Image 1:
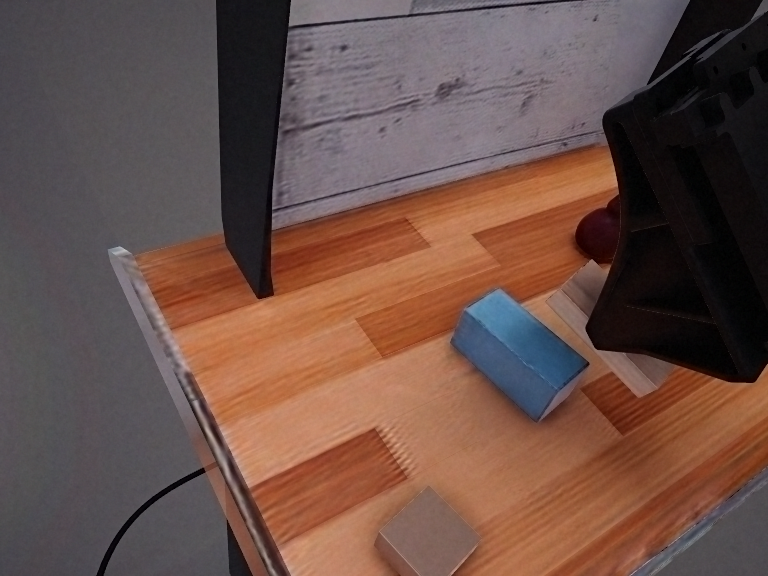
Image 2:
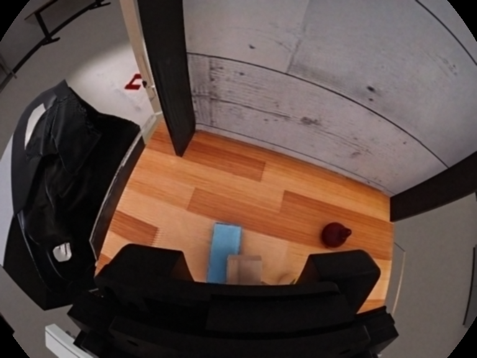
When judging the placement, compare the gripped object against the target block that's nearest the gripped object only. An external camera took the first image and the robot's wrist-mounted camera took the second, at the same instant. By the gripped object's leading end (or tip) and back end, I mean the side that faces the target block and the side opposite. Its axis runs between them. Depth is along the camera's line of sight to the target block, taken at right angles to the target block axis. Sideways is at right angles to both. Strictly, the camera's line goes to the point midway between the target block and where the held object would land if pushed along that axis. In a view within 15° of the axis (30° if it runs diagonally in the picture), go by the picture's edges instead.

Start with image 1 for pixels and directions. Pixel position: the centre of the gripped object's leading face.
(605, 332)

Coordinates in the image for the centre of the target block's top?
(526, 334)

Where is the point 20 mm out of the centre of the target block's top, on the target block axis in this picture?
(540, 307)

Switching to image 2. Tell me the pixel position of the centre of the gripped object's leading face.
(243, 286)

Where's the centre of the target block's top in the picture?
(224, 254)

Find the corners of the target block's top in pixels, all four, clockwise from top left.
(214, 221), (242, 225), (235, 286), (205, 282)

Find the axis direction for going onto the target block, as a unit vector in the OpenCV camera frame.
[-0.09, 0.36, 0.93]

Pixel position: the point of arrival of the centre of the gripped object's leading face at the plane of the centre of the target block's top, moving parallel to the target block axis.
(242, 283)

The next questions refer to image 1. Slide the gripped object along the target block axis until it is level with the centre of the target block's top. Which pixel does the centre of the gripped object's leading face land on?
(592, 352)

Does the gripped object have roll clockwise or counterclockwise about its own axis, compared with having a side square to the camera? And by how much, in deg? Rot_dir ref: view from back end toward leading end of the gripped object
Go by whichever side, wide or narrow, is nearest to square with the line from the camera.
counterclockwise, 10°

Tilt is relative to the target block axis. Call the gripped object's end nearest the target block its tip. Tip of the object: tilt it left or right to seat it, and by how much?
Right by 14°

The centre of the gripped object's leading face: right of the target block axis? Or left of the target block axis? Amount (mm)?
right, 30.8 mm

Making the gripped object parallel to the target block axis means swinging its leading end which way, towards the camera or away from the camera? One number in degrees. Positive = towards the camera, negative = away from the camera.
10

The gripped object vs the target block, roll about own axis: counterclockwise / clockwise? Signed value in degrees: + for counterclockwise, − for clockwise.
6

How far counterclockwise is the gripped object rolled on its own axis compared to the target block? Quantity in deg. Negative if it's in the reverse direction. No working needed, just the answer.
6

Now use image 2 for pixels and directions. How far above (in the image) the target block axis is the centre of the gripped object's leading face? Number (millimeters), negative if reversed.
-28.8
